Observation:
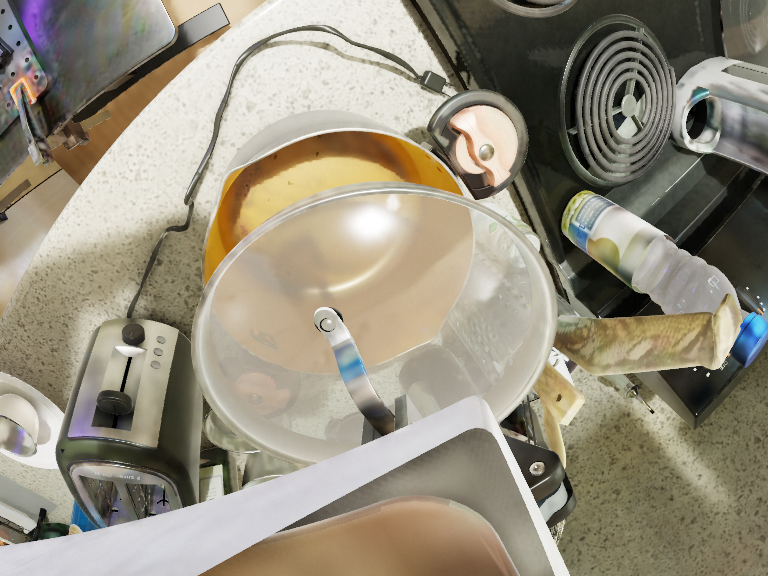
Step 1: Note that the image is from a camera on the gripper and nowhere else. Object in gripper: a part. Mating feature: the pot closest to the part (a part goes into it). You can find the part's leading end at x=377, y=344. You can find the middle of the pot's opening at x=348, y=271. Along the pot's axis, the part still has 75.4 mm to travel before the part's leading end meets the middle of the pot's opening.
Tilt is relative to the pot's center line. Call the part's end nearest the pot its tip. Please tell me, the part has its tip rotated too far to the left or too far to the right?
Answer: Too far to the right.
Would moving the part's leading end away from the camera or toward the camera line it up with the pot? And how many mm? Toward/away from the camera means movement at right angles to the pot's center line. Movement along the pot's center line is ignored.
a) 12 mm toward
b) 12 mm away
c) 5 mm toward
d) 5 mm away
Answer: a
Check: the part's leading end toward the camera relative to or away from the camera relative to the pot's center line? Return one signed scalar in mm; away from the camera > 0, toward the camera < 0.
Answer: 12
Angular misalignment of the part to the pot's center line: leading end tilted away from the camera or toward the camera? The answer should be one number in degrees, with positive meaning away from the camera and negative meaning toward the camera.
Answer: 3
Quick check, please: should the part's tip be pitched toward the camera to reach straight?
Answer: Yes
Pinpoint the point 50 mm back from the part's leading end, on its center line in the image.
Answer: x=390, y=402
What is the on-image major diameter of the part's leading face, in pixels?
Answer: 324 px
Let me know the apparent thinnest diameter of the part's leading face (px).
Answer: 255 px
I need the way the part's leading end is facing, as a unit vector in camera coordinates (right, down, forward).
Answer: [-0.15, -0.54, 0.83]
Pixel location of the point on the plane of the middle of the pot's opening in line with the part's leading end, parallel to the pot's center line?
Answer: x=351, y=284
